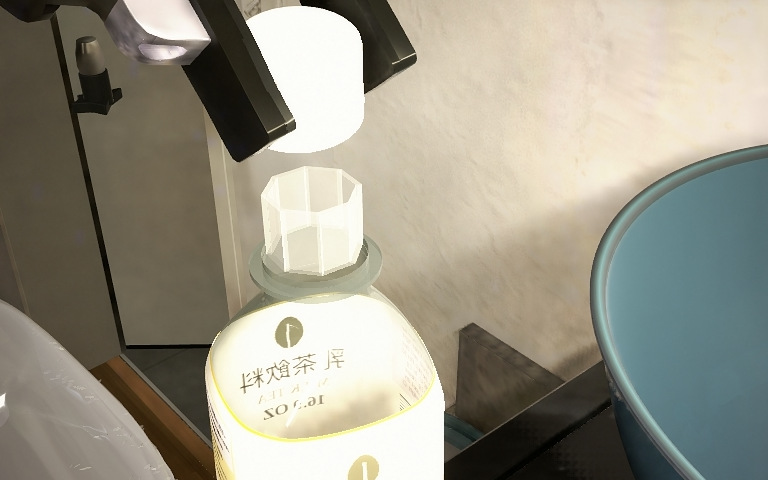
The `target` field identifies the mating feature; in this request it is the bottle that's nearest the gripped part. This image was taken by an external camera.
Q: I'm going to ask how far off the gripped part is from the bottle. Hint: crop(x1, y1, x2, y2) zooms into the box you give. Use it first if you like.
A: crop(120, 0, 410, 290)
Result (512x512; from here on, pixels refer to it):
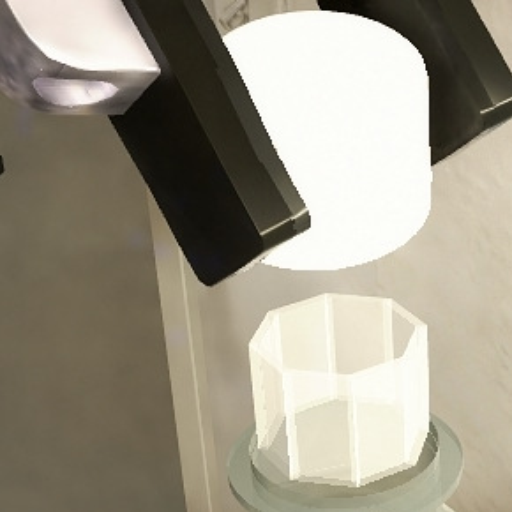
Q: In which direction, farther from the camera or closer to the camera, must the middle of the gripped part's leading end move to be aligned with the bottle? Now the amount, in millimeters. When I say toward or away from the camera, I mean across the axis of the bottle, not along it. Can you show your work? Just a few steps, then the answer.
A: Leading end at (318, 199), bottle at (337, 334)
Gap along the axis ≈ 17.9 mm
Pushed straight on, it lands at (324, 319)
Its miss has a component of 15.2 px farther from the camera
Scale that way ≈ 3.69 px/mm
Offset = 15.2 / 3.69 = 4.1 mm
Answer: Closer, 4.1 mm
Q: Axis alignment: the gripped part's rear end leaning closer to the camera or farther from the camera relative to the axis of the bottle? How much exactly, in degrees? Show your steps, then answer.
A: Leading end at (318, 199)
10 mm back along its center line: (314, 135)
If it were straight, that would be at (314, 127)
The difference has a component of 6.4 px closer to the camera
At about 3.15 px/mm, that's 6.4 / 3.15 = 2.0 mm
Its rear end leans asin(2.0 / 10) = 12° that way, so its leading end points farther from the camera
Answer: Closer, 12°
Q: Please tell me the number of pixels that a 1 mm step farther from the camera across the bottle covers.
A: 3.8
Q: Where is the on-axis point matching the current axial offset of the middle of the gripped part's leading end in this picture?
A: (331, 212)
